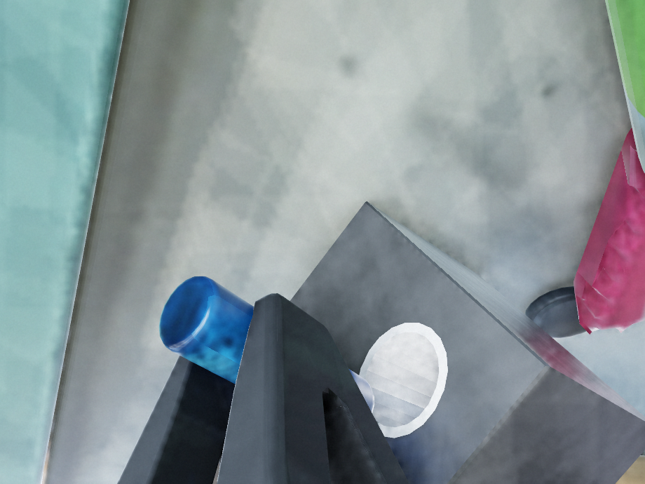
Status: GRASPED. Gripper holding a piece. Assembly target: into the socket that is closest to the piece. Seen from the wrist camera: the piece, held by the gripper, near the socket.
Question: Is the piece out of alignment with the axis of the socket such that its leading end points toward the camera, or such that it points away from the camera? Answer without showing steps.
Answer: away

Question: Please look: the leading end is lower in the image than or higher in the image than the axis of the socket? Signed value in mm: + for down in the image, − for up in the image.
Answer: 8

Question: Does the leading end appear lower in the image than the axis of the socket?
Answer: yes

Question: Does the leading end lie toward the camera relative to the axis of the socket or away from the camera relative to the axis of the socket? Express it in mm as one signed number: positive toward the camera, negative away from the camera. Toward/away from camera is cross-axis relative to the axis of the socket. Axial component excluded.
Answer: -6

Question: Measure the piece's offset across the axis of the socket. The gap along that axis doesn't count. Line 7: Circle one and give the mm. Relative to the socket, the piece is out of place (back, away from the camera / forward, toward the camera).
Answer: Back, away from the camera, 6 mm

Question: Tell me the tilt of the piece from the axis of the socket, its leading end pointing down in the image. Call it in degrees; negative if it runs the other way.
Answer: 6
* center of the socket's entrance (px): (400, 378)
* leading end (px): (351, 408)
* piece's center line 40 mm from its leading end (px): (195, 320)
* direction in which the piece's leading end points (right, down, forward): [0.55, 0.48, 0.68]
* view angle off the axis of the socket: 40°
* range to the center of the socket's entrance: 12.3 cm
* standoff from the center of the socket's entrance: 2 mm
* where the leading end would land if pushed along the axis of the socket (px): (359, 410)
